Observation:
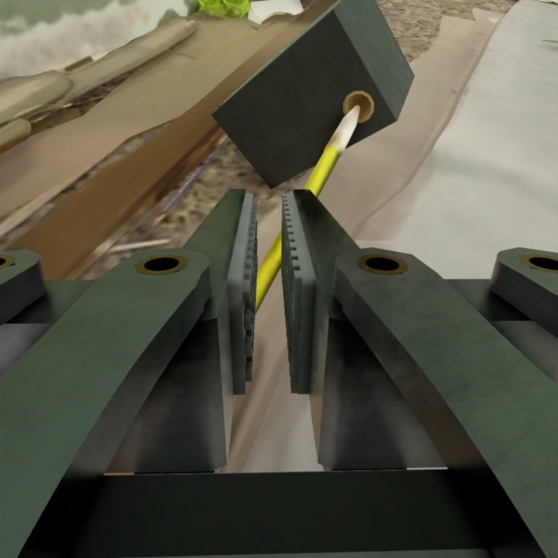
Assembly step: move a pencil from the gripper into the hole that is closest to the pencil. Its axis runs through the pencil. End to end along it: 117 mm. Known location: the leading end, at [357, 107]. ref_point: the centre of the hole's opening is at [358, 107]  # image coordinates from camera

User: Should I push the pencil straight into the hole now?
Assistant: No. Swing the pencil's tail end 15° toward the camera, pivoting on its leading end. Then guide it straight in.
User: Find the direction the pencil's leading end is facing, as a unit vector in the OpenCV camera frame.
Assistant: [0.43, -0.82, 0.38]
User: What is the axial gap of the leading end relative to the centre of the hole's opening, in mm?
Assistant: 0.8
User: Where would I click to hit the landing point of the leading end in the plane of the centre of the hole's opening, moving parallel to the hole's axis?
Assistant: [358, 106]
